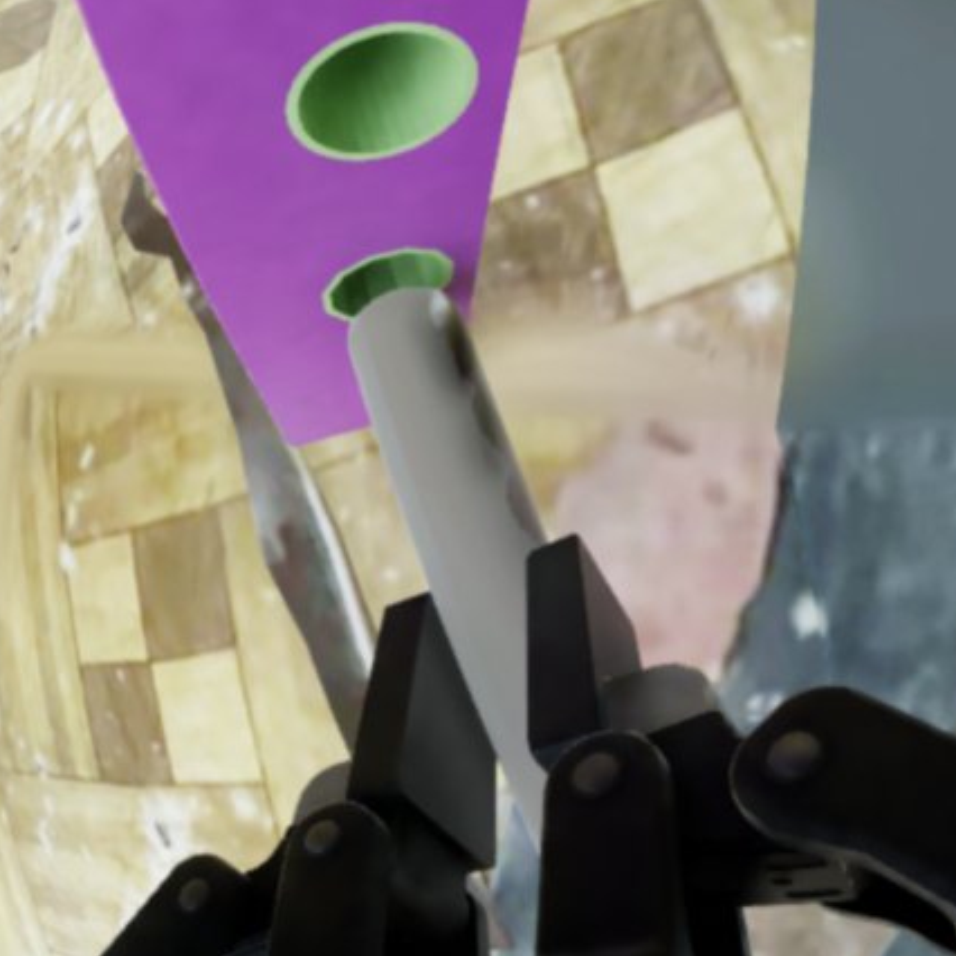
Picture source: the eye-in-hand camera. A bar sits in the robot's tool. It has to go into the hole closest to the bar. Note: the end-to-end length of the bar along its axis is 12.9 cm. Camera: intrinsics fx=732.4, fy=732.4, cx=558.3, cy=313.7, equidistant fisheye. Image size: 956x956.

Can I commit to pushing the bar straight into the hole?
Not yet. Tilt the bar's rear end 4° towards the camera, pivoting on its leading end. Then push it straight in.

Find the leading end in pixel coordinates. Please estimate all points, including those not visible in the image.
(394, 297)

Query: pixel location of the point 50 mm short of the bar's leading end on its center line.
(496, 589)

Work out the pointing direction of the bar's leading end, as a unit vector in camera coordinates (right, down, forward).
[-0.36, -0.89, 0.28]

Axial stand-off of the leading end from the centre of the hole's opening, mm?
2.3 mm

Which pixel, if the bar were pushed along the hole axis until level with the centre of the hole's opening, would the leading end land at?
(390, 285)
